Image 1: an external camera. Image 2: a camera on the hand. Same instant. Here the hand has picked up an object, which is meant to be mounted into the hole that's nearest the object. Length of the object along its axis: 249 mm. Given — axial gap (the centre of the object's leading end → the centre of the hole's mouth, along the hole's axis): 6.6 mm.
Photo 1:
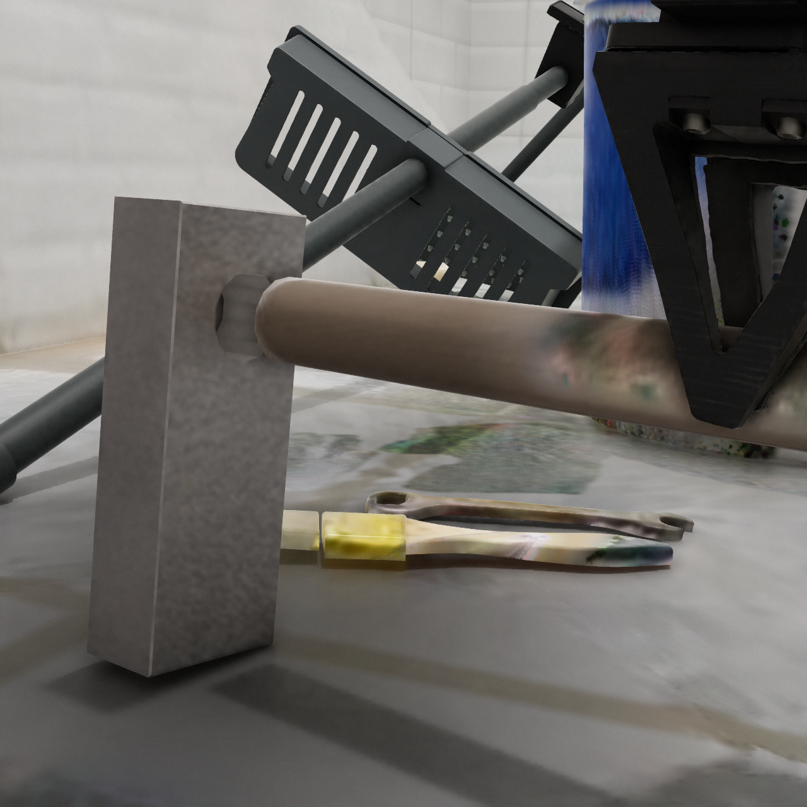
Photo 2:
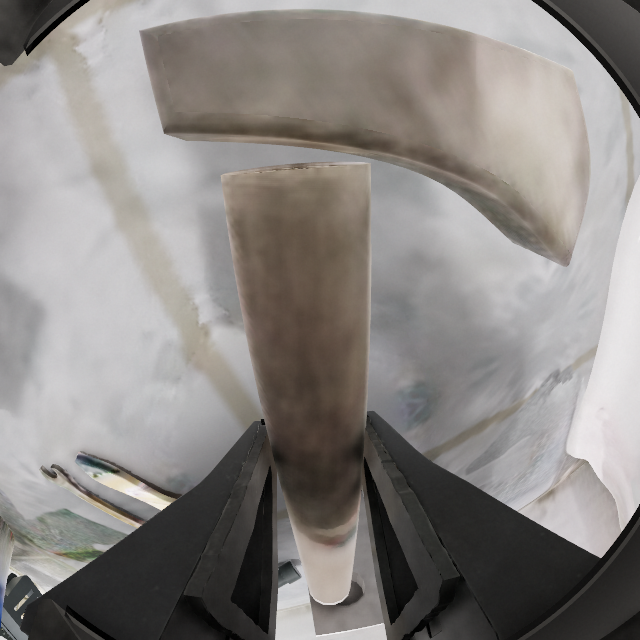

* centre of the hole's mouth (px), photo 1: (247, 316)
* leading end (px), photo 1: (284, 319)
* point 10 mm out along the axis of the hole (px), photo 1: (272, 320)
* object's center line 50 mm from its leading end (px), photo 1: (417, 338)
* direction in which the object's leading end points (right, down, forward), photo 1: [-0.79, -0.14, 0.59]
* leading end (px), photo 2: (329, 587)
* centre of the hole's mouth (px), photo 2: (343, 587)
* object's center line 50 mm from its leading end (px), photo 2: (325, 564)
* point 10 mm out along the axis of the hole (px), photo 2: (343, 583)
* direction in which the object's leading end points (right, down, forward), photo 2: [0.07, 0.87, 0.48]
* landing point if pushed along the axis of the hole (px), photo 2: (330, 589)
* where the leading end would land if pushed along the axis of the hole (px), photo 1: (268, 317)
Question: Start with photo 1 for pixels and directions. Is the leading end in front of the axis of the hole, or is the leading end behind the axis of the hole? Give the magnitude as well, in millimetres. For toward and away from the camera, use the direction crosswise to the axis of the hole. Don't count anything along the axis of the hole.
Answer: behind, 8.9 mm
